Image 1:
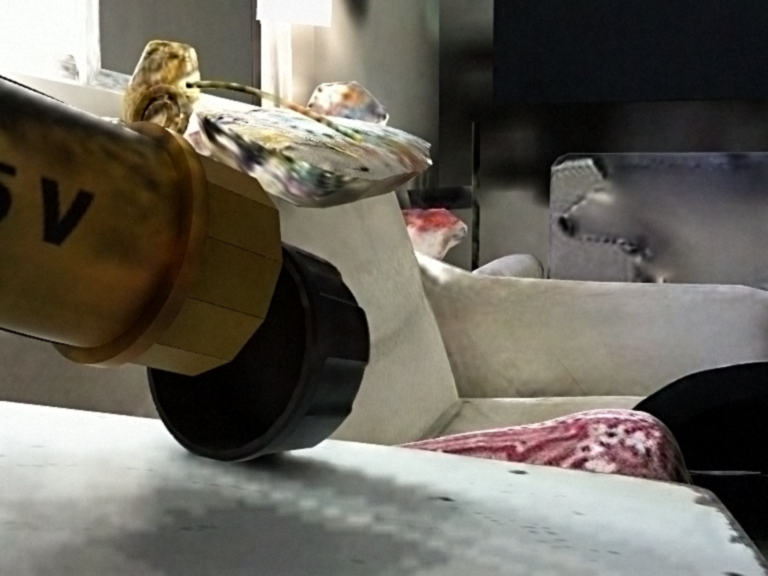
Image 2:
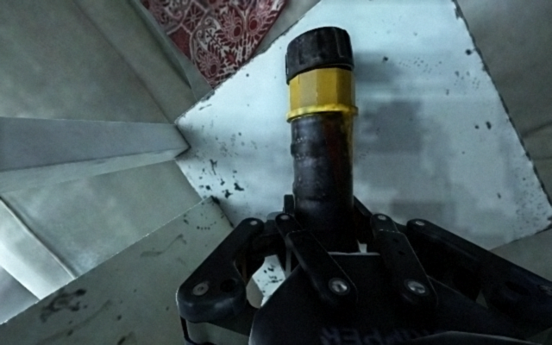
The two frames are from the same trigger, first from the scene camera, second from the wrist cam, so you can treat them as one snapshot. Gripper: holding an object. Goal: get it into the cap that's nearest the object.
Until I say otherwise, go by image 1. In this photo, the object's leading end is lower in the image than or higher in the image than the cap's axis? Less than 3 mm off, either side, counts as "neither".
Higher
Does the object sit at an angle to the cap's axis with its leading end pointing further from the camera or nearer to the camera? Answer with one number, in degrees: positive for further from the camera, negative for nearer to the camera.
-5
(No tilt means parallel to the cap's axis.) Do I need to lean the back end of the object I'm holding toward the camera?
Yes.
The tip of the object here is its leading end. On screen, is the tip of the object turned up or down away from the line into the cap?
down
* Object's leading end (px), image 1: [208, 271]
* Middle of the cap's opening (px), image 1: [223, 343]
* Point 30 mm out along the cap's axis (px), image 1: [118, 329]
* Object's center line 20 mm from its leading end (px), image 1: [133, 248]
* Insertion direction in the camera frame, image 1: [0.57, 0.14, 0.81]
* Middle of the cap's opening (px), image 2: [319, 77]
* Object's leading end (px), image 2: [320, 82]
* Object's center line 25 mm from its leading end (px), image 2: [321, 118]
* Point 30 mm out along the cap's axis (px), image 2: [323, 116]
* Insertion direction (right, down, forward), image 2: [-0.15, -0.98, -0.13]
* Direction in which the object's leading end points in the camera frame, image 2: [-0.04, -1.00, -0.07]
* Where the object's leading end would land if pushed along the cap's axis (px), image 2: [319, 71]
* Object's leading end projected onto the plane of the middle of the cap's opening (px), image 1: [232, 277]
